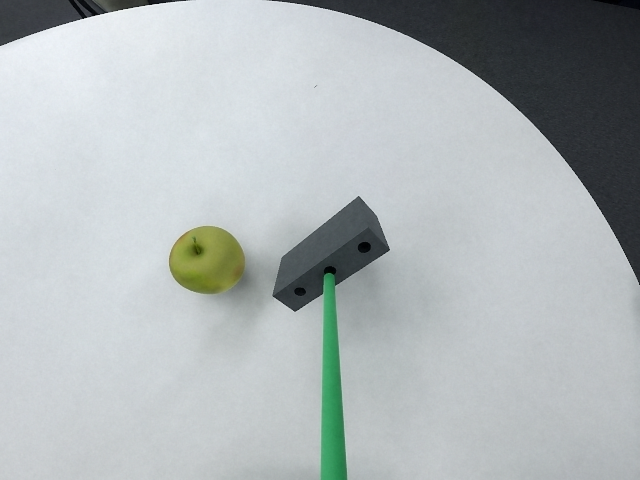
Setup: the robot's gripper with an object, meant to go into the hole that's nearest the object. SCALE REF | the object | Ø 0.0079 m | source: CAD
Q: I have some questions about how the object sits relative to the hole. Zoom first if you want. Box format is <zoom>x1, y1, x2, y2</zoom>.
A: <zoom>280, 230, 380, 330</zoom>
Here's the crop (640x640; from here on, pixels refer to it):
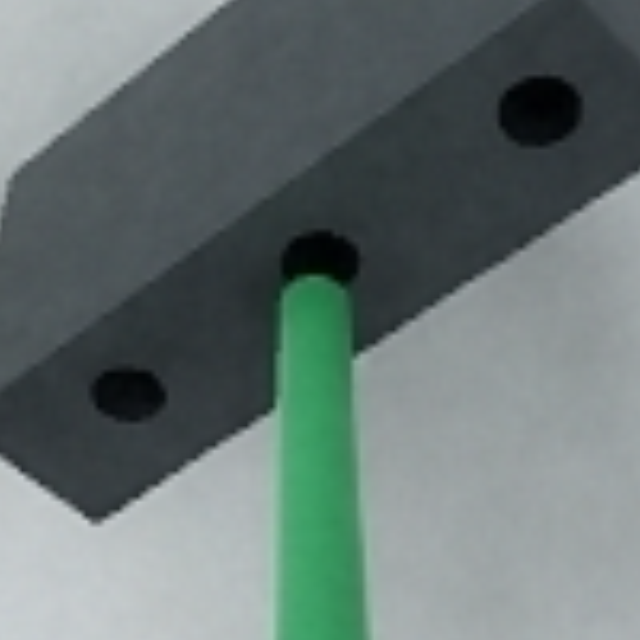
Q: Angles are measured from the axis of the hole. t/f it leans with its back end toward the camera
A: true
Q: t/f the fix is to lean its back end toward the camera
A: false
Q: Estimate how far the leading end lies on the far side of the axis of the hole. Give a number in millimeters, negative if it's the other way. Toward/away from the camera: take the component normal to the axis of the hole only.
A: 0.9
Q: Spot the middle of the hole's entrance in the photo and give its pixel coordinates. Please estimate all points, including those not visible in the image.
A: (320, 262)
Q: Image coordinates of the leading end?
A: (314, 306)
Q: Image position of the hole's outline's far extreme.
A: (321, 293)
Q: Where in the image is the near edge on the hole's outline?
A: (319, 231)
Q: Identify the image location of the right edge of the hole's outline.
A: (360, 262)
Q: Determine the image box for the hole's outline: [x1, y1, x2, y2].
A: [280, 231, 360, 293]
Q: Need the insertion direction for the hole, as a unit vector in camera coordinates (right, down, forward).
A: [0.02, -0.55, 0.84]
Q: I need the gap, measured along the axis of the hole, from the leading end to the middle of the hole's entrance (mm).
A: 6.5 mm
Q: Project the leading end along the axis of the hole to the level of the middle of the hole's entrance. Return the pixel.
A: (313, 268)
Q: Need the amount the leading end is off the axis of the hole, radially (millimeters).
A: 1.2 mm
